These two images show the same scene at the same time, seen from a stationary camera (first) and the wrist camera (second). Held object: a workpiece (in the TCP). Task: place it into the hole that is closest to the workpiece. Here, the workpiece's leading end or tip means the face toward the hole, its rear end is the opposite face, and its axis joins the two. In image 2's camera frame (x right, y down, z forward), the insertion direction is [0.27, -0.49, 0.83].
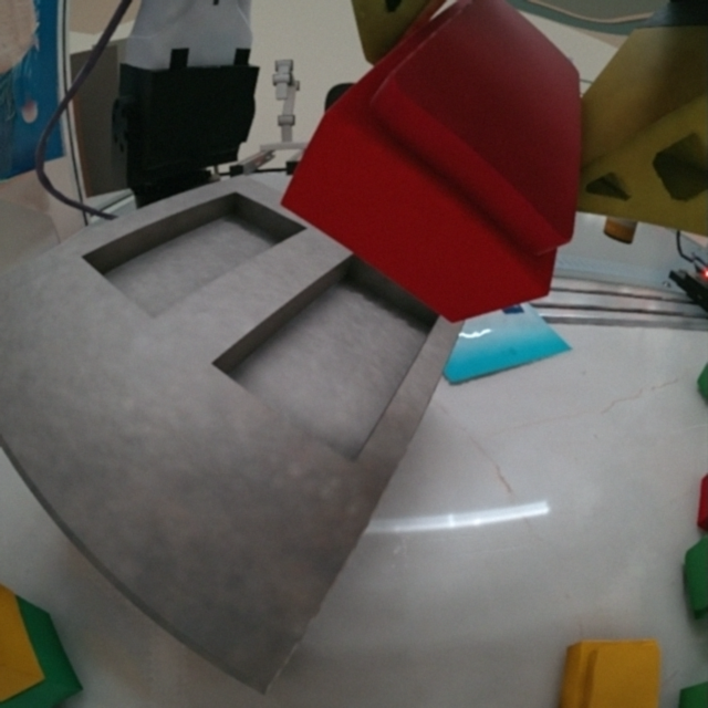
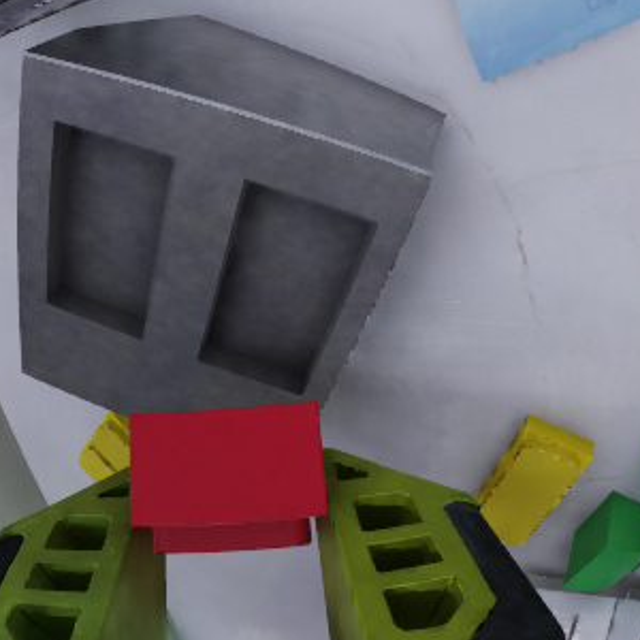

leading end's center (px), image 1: [438, 144]
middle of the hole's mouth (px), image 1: [353, 327]
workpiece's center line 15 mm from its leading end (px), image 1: [488, 99]
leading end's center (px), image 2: [233, 437]
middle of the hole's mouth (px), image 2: [277, 301]
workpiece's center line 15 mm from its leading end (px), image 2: [238, 503]
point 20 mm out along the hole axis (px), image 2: [262, 346]
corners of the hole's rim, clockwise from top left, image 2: [244, 178], [379, 223], [302, 396], [196, 360]
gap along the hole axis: 51 mm
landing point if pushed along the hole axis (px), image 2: [278, 301]
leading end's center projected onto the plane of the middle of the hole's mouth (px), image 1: [354, 328]

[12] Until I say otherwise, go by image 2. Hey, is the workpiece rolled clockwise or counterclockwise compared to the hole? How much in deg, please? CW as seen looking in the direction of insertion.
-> counterclockwise, 14°

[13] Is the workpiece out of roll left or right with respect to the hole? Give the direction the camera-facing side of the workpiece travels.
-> left

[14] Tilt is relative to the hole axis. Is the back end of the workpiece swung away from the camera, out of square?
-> Yes
